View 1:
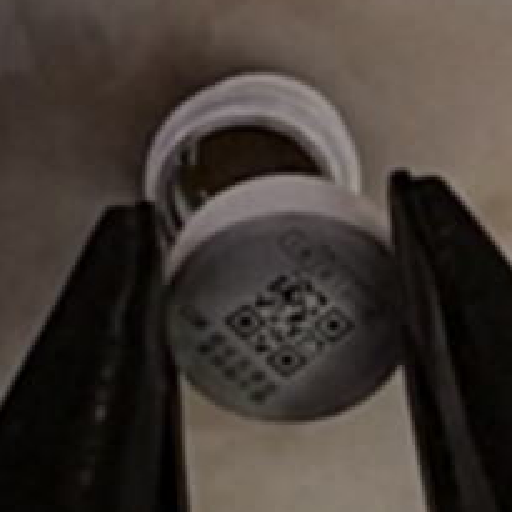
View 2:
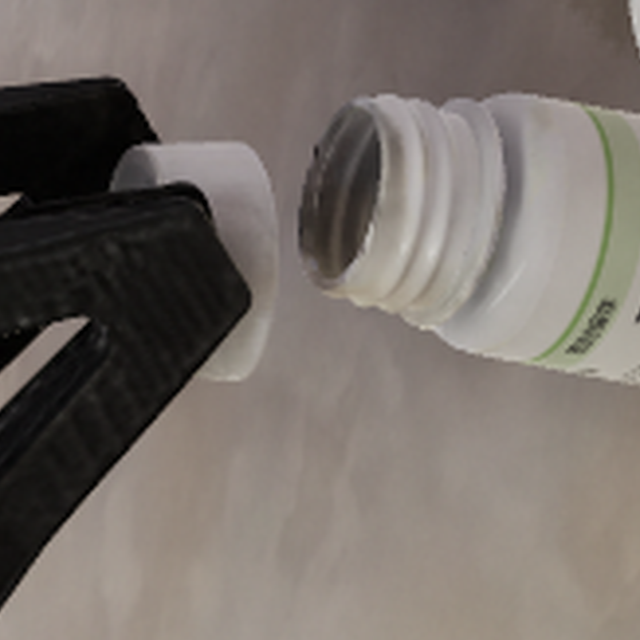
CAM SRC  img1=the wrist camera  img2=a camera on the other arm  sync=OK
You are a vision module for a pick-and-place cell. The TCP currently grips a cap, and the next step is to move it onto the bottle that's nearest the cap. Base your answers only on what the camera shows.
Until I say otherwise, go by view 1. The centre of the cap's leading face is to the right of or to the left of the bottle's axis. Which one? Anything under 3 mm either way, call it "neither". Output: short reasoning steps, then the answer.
Leading end at x=287, y=282, bottle at x=245, y=203
Gap along the axis ≈ 9.4 mm
Pushed straight on, it lands at x=288, y=264
Its miss has a component of 43.3 px right
Scale that way ≈ 8.45 px/mm
Offset = 43.3 / 8.45 = 5.1 mm
Final answer: Right
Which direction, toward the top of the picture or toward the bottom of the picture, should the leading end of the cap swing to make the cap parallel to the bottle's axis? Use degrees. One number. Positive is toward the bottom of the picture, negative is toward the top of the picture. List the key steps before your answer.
Leading end at x=287, y=282
10 mm back along its center line: x=289, y=318
If it were straight, that would be at x=285, y=304
The difference has a component of 14.4 px toward the bottom of the picture
At about 9.01 px/mm, that's 14.4 / 9.01 = 1.6 mm
Its back end leans asin(1.6 / 10) = 9° that way, so its leading end points toward the top of the picture
Final answer: 9
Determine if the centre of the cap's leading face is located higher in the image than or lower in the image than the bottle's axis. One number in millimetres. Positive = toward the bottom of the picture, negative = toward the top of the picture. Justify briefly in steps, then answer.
Leading end at x=287, y=282, bottle at x=245, y=203
Gap along the axis ≈ 9.4 mm
Pushed straight on, it lands at x=288, y=264
Its miss has a component of 61.2 px toward the bottom of the picture
Scale that way ≈ 7.86 px/mm
Offset = 61.2 / 7.86 = 7.8 mm
Final answer: 7.8
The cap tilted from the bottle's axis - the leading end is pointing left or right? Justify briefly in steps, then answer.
Leading end at x=287, y=282
10 mm back along its center line: x=289, y=318
If it were straight, that would be at x=285, y=304
The difference has a component of 3.9 px right
At about 10.03 px/mm, that's 3.9 / 10.03 = 0.4 mm
Its back end leans asin(0.4 / 10) = 2° that way, so its leading end points left
Final answer: Left
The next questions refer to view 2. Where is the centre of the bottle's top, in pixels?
x=340, y=194
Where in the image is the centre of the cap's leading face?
x=239, y=261
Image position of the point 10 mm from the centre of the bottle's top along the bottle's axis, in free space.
x=248, y=177
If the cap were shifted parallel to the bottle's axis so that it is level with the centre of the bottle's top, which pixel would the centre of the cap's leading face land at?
x=325, y=278
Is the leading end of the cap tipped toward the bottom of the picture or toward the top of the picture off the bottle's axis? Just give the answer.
Up
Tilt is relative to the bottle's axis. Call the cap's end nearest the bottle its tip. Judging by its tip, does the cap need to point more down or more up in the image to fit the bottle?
down
